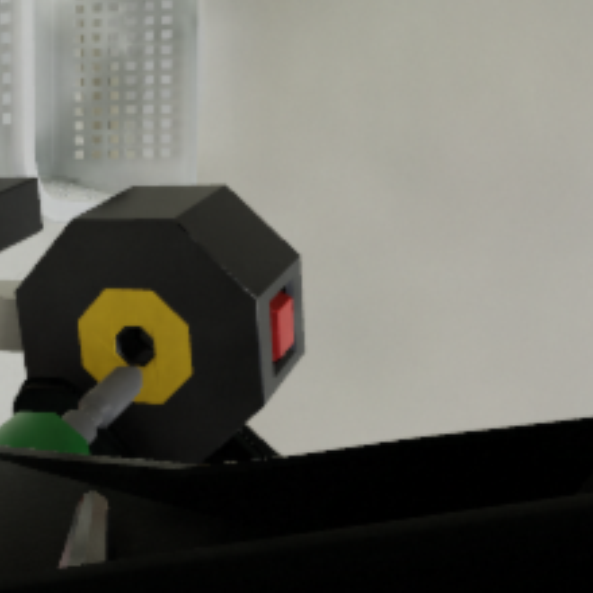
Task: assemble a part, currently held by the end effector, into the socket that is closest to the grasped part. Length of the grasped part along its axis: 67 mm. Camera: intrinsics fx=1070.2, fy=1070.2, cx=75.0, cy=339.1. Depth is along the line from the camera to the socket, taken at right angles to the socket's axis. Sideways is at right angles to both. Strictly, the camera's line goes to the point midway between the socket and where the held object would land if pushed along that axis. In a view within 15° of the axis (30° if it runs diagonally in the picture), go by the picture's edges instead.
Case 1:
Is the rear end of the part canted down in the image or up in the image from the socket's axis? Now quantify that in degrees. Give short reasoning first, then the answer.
Leading end at [134, 373]
30 mm back along its center line: [56, 448]
If it were straight, that would be at [55, 447]
The difference has a component of 1.8 px down in the image
At about 6.72 px/mm, that's 1.8 / 6.72 = 0.3 mm
Its rear end leans asin(0.3 / 30) = 1° that way, so its leading end points up in the image
So: 1 degree down
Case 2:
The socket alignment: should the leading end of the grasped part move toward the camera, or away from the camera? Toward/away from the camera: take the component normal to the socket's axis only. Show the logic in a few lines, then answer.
Leading end at [134, 373], socket at [134, 346]
Gap along the axis ≈ 11.5 mm
Pushed straight in, it lands at [159, 350]
Its miss has a component of 16.9 px toward the camera
Scale that way ≈ 4.69 px/mm
Offset = 16.9 / 4.69 = 3.6 mm
So: Away
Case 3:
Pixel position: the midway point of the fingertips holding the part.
[42, 521]
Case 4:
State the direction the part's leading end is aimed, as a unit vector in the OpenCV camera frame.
[0.43, -0.35, 0.83]
